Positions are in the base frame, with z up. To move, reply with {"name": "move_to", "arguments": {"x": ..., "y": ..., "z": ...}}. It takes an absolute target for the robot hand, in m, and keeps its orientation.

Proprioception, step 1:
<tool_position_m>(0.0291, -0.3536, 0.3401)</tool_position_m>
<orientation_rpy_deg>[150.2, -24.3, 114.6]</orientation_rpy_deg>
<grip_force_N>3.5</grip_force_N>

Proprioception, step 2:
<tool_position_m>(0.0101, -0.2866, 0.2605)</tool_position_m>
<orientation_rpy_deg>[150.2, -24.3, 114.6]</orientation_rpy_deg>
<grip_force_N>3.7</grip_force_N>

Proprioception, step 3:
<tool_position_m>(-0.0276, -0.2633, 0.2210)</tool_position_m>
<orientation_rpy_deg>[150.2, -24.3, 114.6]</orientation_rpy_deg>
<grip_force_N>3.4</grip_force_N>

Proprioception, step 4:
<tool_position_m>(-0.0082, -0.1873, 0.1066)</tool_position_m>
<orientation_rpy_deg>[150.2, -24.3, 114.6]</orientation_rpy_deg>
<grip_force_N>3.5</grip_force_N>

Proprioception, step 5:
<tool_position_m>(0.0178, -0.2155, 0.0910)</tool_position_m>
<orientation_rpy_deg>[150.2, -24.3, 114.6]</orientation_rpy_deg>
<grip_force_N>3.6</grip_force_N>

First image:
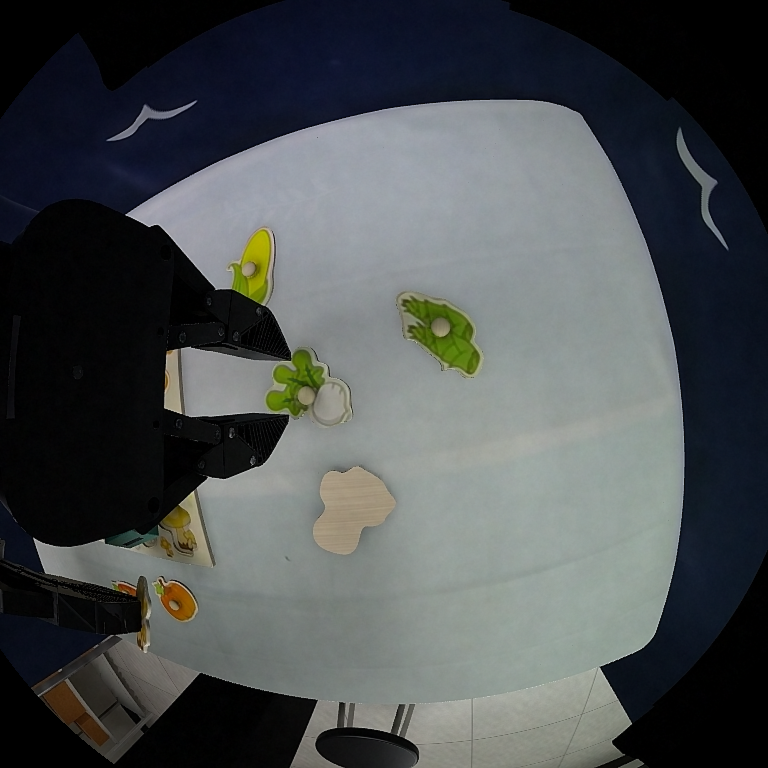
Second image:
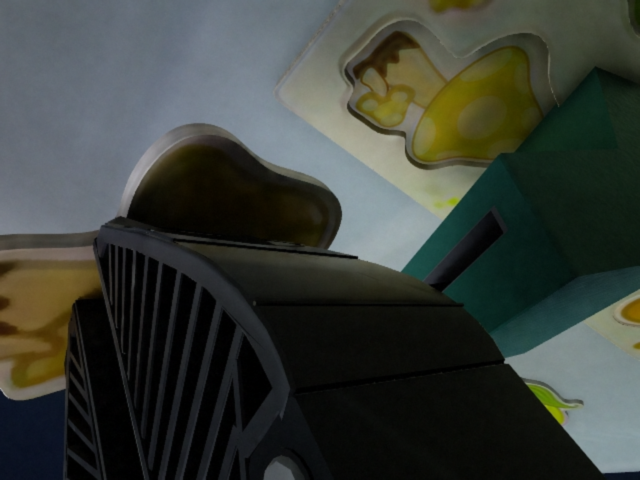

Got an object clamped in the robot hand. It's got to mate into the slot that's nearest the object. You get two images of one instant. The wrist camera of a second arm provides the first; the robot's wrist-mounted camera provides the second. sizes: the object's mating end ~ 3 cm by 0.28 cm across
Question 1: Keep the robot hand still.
{"name": "move_to", "arguments": {"x": 0.0178, "y": -0.2155, "z": 0.0910}}
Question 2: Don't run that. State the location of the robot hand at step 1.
(0.0291, -0.3536, 0.3401)
